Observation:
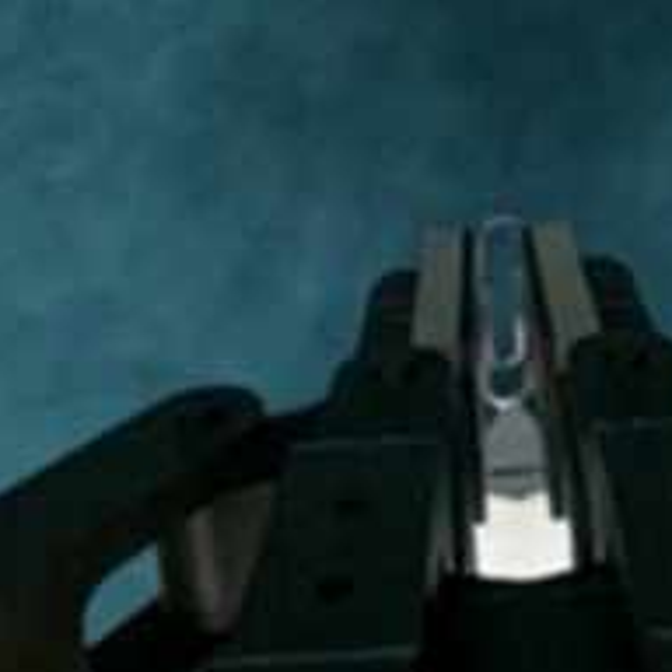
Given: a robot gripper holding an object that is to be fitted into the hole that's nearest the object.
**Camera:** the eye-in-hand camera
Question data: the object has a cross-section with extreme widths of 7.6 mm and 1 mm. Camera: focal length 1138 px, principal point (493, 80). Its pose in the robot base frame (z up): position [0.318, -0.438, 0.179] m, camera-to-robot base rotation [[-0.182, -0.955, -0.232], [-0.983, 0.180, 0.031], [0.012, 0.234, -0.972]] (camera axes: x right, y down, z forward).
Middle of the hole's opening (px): (517, 471)
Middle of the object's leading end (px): (509, 406)
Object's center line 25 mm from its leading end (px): (498, 244)
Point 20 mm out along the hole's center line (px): (507, 351)
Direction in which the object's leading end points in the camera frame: [0.06, 0.97, 0.24]
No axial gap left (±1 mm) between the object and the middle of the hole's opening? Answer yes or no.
No
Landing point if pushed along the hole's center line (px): (516, 497)
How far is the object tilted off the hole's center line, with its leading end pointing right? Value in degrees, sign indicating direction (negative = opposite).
-1
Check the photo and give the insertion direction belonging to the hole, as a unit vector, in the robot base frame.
[-0.99, 0.11, 0.00]
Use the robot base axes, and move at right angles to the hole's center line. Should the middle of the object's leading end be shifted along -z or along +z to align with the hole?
-z
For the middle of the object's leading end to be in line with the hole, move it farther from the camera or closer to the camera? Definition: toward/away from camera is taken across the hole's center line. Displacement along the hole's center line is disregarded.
Farther
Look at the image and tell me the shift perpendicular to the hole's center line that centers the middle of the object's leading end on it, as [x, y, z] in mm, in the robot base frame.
[0.0, -0.3, -6.7]
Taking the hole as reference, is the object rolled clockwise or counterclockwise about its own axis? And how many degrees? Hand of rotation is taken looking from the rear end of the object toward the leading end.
Unclear from this view: somewhere between 10° clockwise and 19° counterclockwise. I'd look again from closer, or from another side.
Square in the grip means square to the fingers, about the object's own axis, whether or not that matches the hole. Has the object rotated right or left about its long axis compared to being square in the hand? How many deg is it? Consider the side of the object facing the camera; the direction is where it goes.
Can't tell exactly from this view: somewhere between 13° left and 16° right. A closer look or another angle would help.
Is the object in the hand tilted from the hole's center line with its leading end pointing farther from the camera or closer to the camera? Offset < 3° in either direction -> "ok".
ok
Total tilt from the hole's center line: 1°
